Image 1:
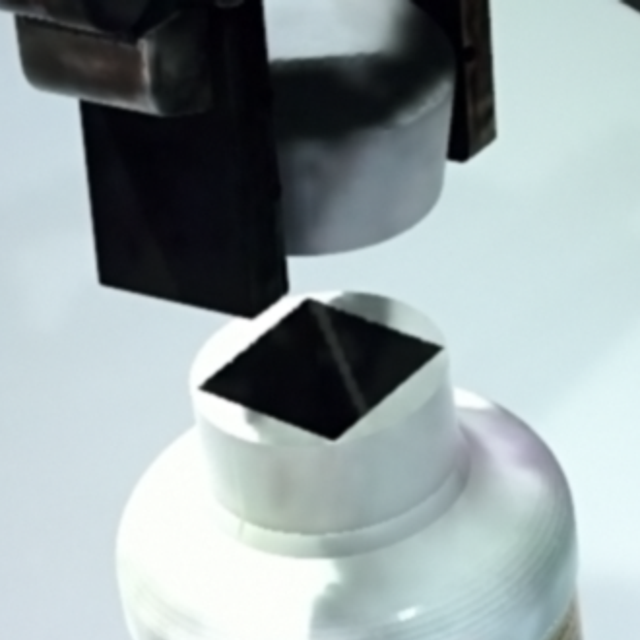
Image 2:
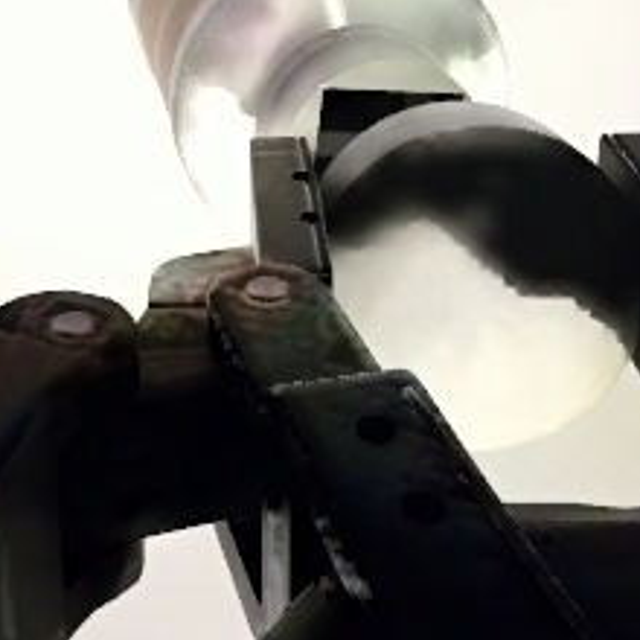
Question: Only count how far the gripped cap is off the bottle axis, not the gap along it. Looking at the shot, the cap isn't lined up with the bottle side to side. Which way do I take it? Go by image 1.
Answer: Right
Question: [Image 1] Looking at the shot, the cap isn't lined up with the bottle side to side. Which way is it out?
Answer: Left
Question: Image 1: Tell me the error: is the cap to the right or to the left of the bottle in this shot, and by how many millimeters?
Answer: To the left, 1.7 millimeters
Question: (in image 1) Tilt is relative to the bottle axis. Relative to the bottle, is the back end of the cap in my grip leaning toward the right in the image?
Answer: Yes
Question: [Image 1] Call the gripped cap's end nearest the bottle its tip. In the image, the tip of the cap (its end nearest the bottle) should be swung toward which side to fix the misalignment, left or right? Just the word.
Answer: right
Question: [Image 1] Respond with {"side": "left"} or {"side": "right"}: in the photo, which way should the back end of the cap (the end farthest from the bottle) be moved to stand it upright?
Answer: {"side": "left"}
